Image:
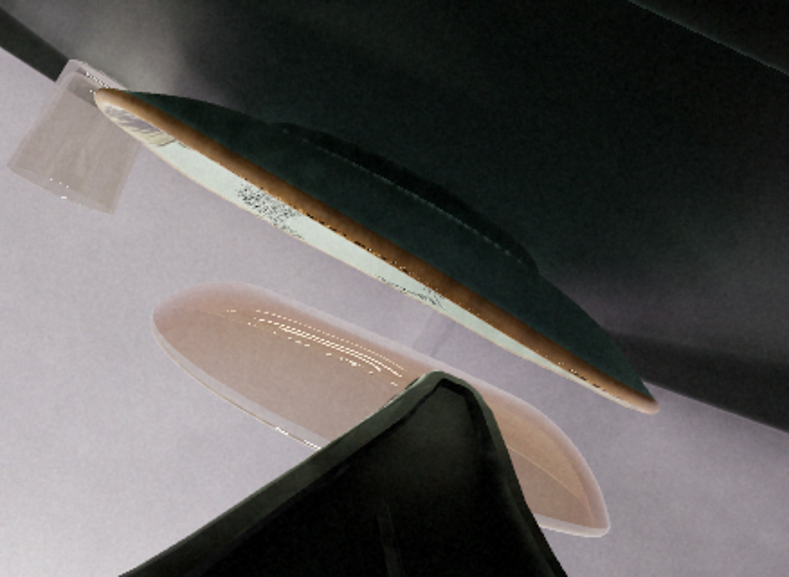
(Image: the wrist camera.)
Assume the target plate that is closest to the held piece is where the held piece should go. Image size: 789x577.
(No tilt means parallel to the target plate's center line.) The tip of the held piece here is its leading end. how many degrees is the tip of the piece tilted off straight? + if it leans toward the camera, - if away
-4°
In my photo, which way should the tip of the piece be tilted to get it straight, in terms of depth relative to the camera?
Toward the camera
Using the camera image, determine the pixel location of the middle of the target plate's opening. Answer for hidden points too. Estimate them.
(354, 254)
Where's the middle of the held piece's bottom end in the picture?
(376, 336)
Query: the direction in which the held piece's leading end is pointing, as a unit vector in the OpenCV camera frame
[0.39, -0.92, 0.03]
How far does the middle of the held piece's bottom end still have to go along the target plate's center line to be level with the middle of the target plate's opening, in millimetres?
23.2 mm
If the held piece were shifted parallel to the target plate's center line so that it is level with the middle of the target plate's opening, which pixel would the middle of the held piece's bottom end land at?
(407, 279)
